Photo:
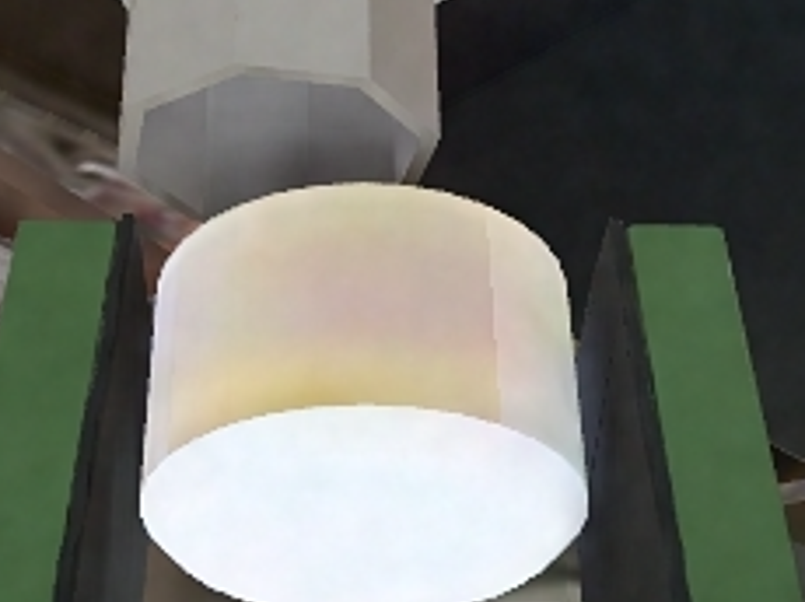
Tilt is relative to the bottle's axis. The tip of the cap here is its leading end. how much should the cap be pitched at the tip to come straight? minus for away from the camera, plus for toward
+6°
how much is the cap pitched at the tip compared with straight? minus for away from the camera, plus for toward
-6°
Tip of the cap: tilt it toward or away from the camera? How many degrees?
Toward, 6°
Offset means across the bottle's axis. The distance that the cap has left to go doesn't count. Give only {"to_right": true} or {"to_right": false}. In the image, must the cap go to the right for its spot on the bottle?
{"to_right": false}
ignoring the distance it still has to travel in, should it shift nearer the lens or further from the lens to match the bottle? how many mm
nearer the lens, 2.5 mm
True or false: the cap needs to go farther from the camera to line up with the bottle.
False
